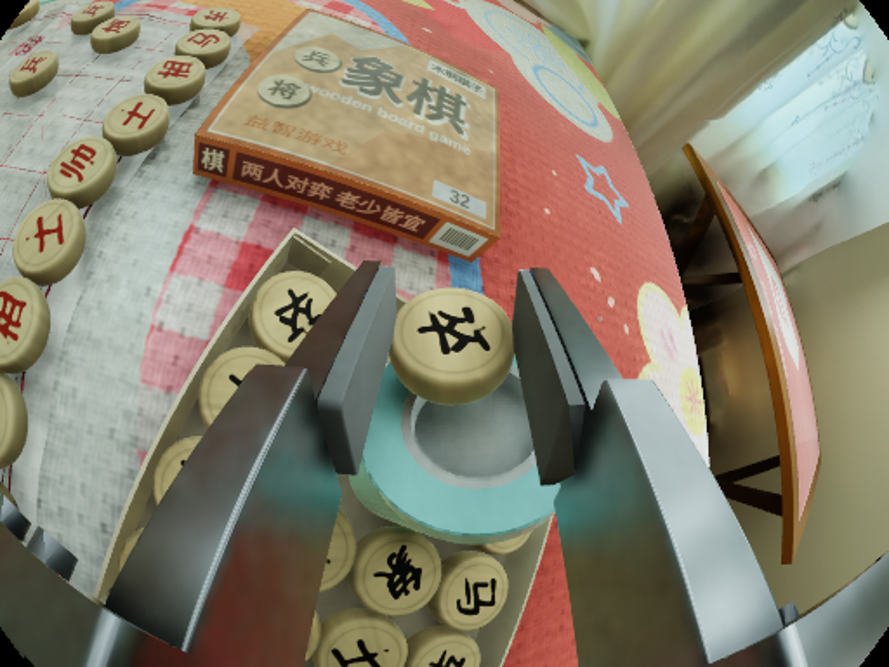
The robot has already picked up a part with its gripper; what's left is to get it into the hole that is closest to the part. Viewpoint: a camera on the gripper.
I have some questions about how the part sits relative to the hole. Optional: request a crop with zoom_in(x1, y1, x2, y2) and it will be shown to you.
zoom_in(270, 230, 550, 510)
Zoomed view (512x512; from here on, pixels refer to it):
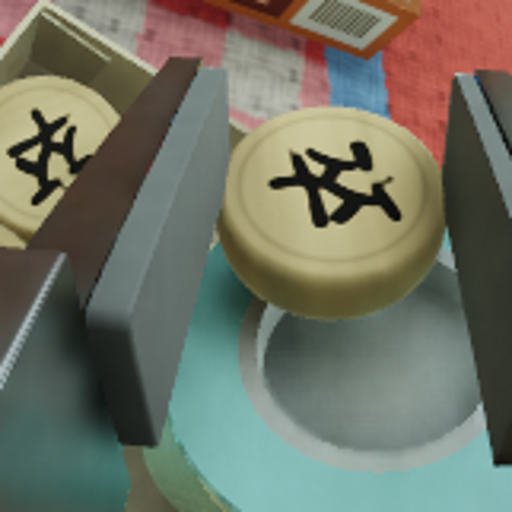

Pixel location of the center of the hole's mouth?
(377, 340)

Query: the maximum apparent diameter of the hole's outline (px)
240

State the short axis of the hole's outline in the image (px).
205

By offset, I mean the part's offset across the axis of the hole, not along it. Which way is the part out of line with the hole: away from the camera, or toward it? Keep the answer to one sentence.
It is out of line away from the camera.

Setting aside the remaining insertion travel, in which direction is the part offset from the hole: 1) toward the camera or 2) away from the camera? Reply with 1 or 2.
2

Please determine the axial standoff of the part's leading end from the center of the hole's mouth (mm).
5.8

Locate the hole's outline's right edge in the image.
(496, 338)

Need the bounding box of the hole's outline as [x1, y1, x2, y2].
[257, 246, 497, 452]

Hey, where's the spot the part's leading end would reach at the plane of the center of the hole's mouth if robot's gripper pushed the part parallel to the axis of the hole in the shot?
(331, 260)

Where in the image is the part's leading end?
(329, 234)

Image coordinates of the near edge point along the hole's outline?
(379, 453)

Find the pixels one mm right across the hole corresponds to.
7.9

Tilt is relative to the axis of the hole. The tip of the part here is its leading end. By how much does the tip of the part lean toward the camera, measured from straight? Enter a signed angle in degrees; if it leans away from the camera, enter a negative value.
-4°

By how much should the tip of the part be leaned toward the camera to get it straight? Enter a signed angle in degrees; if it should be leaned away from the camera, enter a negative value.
4°

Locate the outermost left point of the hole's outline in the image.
(257, 339)
